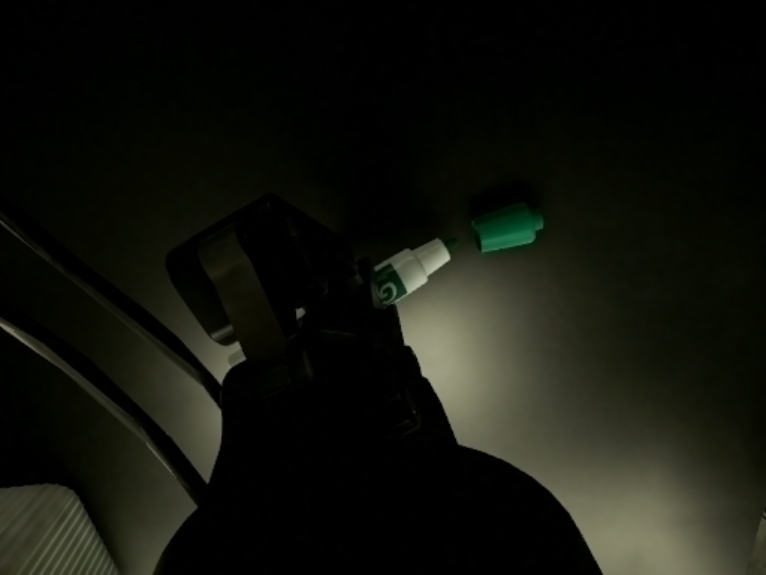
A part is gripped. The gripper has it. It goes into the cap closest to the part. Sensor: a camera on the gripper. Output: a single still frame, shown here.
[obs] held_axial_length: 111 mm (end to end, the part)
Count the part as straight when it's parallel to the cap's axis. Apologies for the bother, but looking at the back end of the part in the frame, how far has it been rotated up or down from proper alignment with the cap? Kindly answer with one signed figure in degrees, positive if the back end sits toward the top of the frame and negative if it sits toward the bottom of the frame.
-16°

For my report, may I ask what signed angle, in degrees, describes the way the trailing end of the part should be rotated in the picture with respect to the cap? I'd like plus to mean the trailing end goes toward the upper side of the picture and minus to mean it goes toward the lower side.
+16°

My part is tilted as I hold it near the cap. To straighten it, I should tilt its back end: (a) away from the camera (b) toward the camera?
a
